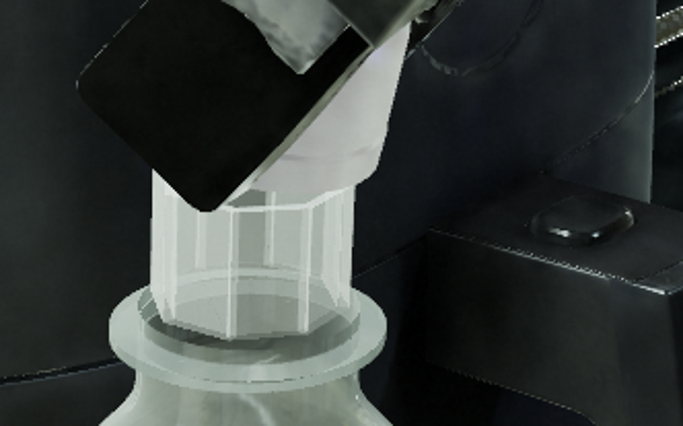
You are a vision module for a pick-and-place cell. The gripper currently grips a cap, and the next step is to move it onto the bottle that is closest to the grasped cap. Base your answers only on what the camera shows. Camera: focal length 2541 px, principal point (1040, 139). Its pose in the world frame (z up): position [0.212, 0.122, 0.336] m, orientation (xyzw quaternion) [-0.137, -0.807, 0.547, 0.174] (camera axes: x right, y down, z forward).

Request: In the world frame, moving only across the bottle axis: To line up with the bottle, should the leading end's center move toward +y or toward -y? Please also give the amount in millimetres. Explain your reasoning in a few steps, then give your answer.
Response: Move to the right ≈ -0.3 mm, along [-0.99, 0.16, 0.00]
Move further from the camera ≈ 0.3 mm, along [-0.16, -0.99, 0.00]
y: -0.3 × 0.16 + 0.3 × -0.99 = -0.3 mm
Answer: -y, 0.3 mm
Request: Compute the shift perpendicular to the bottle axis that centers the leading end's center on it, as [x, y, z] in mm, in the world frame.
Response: [0.3, -0.3, 0.0]
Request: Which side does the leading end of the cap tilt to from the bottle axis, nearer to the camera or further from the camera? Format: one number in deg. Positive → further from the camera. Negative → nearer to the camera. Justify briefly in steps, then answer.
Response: Leading end at (257, 134)
10 mm back along its center line: (275, 61)
If it were straight, that would be at (259, 56)
The difference has a component of 2.6 px nearer to the camera
At about 2.8 px/mm, that's 2.6 / 2.8 = 0.9 mm
Its upper end leans asin(0.9 / 10) = 5° that way, so its leading end points further from the camera
Answer: +5
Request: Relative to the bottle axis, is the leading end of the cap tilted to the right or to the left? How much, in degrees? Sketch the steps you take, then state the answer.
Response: Leading end at (257, 134)
10 mm back along its center line: (275, 61)
If it were straight, that would be at (259, 56)
The difference has a component of 16.2 px to the right
At about 8.72 px/mm, that's 16.2 / 8.72 = 1.9 mm
Its upper end leans asin(1.9 / 10) = 11° that way, so its leading end points to the left
Answer: left, 11°
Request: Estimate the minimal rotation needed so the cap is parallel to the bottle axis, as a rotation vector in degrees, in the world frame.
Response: [7, 10, 0]
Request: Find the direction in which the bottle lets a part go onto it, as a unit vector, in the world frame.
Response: [0.00, 0.00, -1.00]
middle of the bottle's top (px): (254, 175)
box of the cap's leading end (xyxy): [132, 77, 378, 195]
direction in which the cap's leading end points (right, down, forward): [-0.33, 0.87, 0.36]
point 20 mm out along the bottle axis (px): (258, 19)
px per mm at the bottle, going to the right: 8.6
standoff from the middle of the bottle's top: 5.4 mm
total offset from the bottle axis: 0.4 mm
